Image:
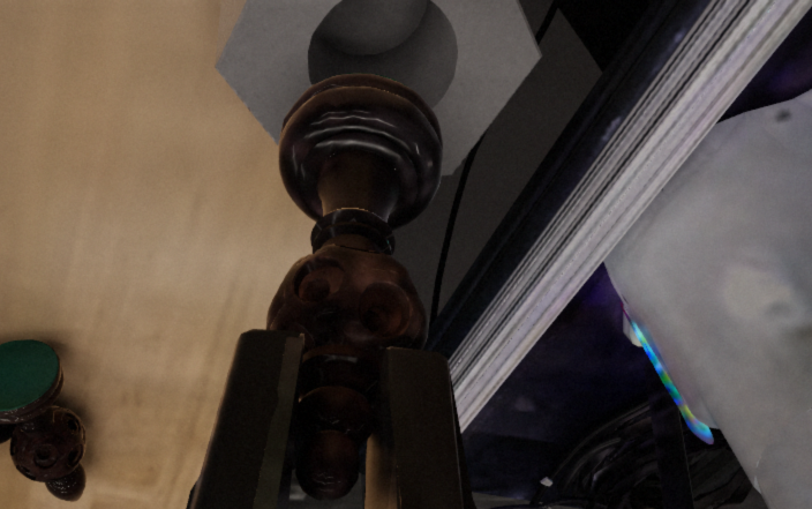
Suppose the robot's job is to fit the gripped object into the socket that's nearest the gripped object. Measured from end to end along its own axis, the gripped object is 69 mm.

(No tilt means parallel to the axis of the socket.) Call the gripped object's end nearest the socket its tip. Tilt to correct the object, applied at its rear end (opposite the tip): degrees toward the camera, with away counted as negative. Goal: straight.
-2°

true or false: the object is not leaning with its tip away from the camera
false

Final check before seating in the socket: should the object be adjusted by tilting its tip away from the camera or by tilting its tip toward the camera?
It should be adjusted by tilting its tip 2° toward the camera.

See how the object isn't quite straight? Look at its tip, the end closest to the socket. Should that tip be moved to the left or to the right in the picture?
Left

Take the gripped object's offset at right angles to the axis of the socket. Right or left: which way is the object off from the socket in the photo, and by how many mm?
Left, 7.3 mm

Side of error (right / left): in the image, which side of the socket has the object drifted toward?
Left

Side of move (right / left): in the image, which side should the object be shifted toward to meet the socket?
Right

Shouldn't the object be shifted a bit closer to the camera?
No
